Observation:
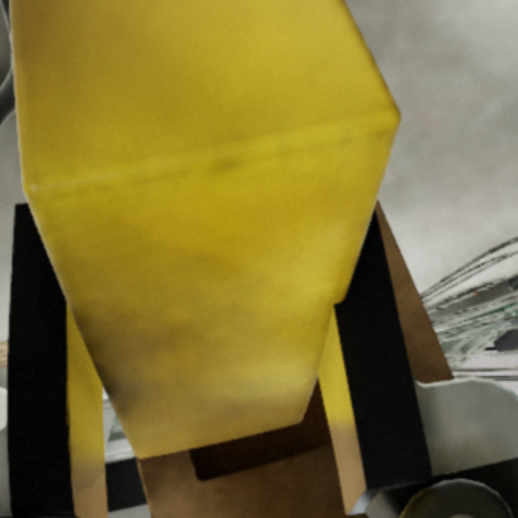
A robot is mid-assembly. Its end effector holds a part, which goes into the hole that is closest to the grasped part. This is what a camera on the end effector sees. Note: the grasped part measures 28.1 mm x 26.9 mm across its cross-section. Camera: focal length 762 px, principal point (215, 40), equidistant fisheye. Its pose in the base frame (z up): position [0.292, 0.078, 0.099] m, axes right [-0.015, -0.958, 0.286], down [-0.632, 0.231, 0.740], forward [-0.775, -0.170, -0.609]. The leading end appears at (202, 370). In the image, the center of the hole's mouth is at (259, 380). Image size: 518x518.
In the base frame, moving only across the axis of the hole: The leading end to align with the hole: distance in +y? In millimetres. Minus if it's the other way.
-9.6

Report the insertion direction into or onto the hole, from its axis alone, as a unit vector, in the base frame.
[-1.00, 0.00, 0.00]

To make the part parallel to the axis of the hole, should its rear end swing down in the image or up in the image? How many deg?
down, 5°

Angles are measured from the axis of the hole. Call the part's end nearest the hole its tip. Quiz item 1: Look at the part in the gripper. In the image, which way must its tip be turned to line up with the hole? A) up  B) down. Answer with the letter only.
A

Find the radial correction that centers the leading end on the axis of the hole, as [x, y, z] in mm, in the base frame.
[0.0, -9.6, 2.9]

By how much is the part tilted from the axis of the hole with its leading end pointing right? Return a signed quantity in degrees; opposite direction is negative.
-1

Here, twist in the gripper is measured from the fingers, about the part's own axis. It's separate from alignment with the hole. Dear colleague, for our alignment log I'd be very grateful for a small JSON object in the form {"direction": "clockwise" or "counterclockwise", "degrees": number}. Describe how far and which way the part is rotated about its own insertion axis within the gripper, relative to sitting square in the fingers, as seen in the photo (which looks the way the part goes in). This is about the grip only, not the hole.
{"direction": "counterclockwise", "degrees": 8}

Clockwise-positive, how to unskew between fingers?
+8°

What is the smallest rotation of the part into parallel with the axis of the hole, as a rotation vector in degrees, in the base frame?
[0, -4, 2]

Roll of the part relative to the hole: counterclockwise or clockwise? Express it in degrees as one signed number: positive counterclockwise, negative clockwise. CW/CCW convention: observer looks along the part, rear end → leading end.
-2

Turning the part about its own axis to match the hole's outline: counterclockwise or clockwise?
counterclockwise

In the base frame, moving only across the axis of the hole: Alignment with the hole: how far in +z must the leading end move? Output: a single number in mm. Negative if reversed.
+2.9

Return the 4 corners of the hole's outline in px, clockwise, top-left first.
(154, 328), (315, 284), (369, 431), (197, 483)

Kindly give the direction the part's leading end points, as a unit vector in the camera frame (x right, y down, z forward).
[0.00, 0.69, 0.72]

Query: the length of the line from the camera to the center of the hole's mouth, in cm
14.0 cm

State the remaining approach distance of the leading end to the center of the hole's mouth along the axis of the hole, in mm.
Can't tell exactly from nearly end-on: roughly 4 to 19 mm. A side view would settle it.

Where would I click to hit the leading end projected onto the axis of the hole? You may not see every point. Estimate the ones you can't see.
(261, 370)

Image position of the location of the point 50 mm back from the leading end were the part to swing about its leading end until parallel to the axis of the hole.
(188, 258)

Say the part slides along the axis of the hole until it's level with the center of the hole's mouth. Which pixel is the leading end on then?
(203, 381)
